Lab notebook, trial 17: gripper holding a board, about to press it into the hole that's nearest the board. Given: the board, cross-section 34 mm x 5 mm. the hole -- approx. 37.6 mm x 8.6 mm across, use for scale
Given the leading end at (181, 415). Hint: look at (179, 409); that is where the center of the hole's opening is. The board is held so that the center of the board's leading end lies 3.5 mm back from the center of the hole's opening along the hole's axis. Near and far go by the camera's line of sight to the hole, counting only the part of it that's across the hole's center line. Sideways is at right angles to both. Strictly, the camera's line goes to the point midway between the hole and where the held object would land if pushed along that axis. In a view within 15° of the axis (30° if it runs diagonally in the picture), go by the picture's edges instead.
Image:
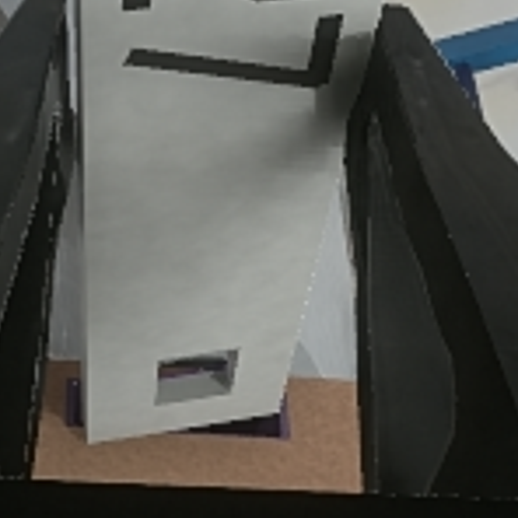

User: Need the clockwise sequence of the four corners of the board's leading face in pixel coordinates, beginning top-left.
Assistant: (82, 417), (272, 387), (278, 413), (86, 444)
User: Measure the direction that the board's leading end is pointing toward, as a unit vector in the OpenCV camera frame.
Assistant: [-0.08, 0.62, 0.78]
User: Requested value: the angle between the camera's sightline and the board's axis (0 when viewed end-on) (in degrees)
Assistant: 24
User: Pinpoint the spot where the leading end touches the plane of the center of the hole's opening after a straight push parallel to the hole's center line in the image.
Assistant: (176, 424)
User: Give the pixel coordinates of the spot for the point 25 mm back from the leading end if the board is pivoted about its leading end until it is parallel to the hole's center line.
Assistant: (215, 343)
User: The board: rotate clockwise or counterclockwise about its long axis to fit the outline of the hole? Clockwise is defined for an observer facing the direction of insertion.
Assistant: clockwise
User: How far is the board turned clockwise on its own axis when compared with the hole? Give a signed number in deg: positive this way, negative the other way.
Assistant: -9
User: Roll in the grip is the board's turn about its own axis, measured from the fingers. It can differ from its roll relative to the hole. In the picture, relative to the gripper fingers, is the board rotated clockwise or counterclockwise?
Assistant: It's rotated counterclockwise.
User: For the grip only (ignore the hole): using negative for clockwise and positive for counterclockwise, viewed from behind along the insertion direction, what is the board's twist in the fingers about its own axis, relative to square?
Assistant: 12°
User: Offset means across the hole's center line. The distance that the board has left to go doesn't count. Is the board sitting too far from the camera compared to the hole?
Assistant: No
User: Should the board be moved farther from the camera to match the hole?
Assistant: Yes
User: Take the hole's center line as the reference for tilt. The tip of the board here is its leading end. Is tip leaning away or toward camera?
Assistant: away
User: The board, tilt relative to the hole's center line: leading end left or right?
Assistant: right
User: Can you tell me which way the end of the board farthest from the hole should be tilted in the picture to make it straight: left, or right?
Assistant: Right
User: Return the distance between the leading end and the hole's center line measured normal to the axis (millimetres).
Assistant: 3
